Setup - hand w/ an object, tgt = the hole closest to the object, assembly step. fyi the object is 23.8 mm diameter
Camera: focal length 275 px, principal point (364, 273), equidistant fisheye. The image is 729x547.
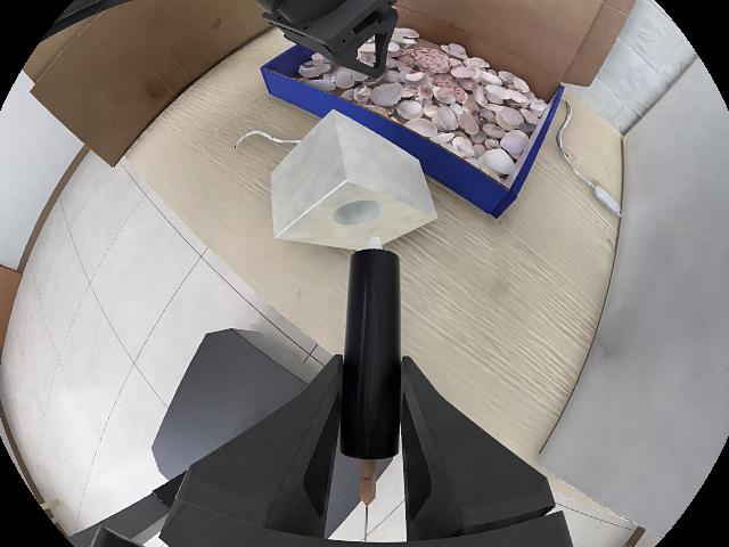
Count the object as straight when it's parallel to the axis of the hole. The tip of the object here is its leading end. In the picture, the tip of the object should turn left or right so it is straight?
left
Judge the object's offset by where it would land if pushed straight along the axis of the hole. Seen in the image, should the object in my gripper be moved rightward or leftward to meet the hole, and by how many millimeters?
Leftward, 5.6 mm
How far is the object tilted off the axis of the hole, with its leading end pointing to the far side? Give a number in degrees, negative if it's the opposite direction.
11
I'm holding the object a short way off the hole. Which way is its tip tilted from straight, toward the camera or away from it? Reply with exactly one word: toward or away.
away
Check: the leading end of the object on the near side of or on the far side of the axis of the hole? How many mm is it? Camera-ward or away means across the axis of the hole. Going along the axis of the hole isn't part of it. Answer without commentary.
near side, 1.5 mm
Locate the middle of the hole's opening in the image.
(358, 213)
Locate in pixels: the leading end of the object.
(375, 238)
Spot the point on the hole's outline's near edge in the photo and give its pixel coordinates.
(355, 201)
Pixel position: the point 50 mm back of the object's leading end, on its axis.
(372, 342)
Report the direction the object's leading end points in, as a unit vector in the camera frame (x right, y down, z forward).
[0.03, -0.91, 0.40]
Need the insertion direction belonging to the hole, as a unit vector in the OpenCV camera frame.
[-0.19, -0.95, 0.24]
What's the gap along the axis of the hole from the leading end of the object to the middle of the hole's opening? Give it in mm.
16.1 mm
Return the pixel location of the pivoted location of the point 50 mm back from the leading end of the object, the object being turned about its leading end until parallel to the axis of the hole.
(396, 341)
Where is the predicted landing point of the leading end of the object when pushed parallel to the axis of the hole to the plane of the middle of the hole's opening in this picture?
(368, 210)
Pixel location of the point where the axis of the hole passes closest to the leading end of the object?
(364, 242)
